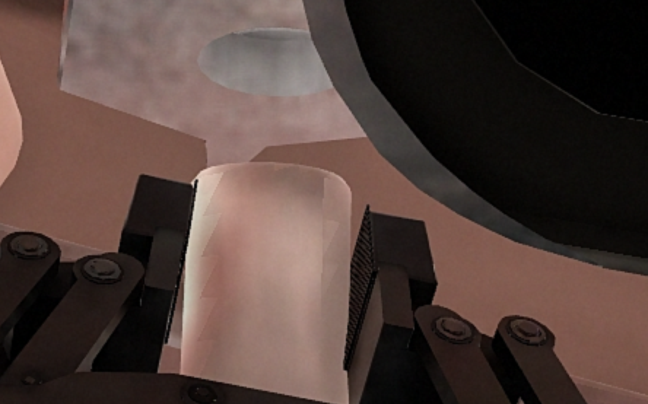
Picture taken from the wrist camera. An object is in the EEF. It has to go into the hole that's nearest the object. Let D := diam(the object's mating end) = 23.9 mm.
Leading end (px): (270, 179)
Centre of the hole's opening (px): (277, 63)
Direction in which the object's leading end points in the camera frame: [0.05, -0.96, 0.26]
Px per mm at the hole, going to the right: 6.5
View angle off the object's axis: 77 degrees
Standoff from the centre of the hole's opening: 19.1 mm
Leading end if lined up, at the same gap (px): (275, 179)
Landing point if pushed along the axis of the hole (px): (273, 64)
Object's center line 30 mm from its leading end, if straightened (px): (265, 380)

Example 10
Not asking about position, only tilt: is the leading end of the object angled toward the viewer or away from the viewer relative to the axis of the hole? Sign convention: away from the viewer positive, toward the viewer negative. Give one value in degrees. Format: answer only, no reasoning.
-7

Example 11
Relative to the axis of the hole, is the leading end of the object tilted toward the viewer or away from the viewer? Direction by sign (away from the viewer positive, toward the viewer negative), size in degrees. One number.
-7
